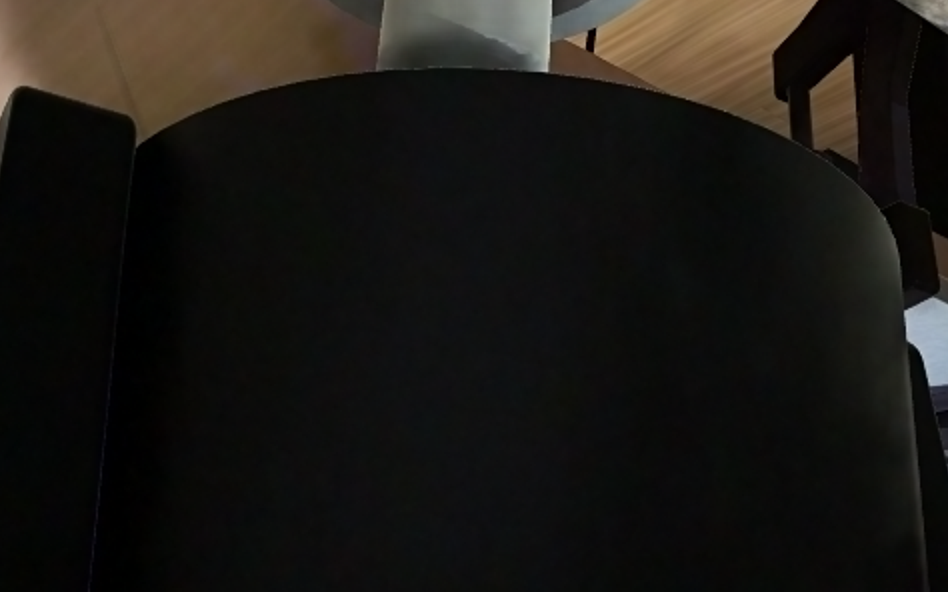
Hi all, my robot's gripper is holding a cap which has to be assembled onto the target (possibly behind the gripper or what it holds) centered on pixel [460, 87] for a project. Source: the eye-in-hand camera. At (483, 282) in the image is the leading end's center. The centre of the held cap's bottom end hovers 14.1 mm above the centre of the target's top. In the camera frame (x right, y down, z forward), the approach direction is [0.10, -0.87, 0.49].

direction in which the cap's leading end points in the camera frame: [0.09, -0.87, 0.48]
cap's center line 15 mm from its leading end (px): (471, 505)
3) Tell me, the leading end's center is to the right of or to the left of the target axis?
right
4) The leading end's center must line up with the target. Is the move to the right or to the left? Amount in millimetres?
left, 3 mm
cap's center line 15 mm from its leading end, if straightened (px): (468, 503)
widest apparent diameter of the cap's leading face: 804 px
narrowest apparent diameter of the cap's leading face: 354 px
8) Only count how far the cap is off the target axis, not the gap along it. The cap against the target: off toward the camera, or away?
away
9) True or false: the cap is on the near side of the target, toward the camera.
False
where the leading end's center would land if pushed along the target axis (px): (496, 102)
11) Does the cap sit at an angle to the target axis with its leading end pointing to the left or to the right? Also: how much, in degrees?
left, 1°
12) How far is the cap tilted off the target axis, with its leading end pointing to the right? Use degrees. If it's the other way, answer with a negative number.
-1
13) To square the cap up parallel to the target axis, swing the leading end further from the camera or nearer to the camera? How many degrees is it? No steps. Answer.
further, 1°
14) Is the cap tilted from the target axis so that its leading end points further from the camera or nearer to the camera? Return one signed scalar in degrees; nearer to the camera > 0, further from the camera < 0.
+1
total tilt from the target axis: 1°
